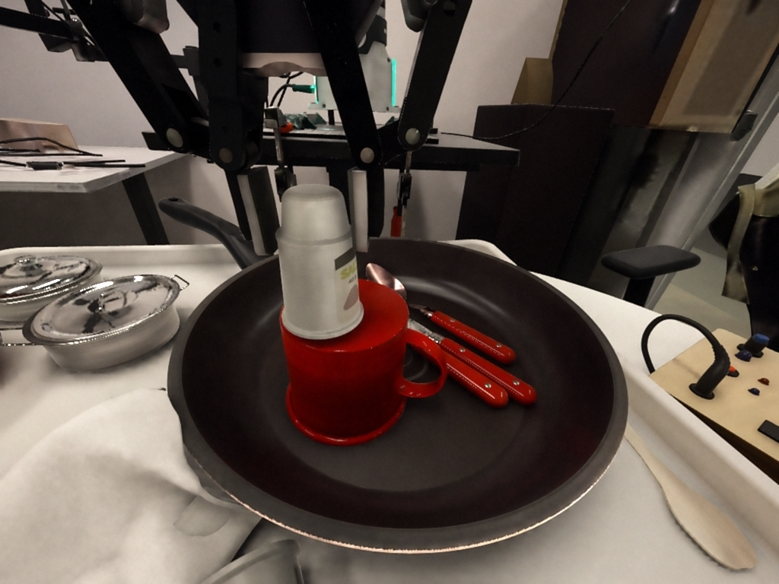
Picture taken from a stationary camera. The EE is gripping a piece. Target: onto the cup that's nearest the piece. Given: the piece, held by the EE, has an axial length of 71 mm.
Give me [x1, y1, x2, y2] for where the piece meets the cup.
[130, 120, 500, 490]
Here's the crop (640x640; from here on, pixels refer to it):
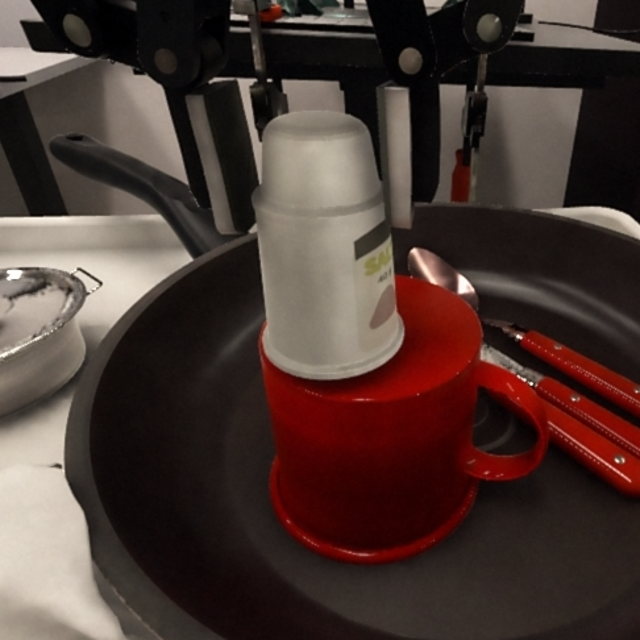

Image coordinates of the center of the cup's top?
(373, 325)

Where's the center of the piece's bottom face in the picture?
(335, 335)

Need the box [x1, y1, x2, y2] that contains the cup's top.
[258, 273, 482, 402]

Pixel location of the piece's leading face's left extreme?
(263, 340)

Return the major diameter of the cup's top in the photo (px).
224 px

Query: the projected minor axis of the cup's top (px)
128 px

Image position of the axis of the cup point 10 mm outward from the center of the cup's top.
(373, 302)

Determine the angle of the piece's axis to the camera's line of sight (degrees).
54°

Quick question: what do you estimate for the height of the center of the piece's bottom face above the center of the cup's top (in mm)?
5.4 mm

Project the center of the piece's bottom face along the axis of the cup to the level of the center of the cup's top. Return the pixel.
(336, 347)

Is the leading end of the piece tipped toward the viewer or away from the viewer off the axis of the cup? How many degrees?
Away, 1°

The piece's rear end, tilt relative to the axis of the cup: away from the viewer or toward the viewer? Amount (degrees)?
Toward, 1°

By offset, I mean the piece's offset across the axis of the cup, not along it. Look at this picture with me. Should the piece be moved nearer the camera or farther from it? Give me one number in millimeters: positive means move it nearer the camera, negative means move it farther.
-11.9 mm

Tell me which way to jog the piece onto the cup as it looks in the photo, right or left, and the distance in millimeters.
Right, 13.6 millimeters

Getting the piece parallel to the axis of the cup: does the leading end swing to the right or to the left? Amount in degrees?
0°
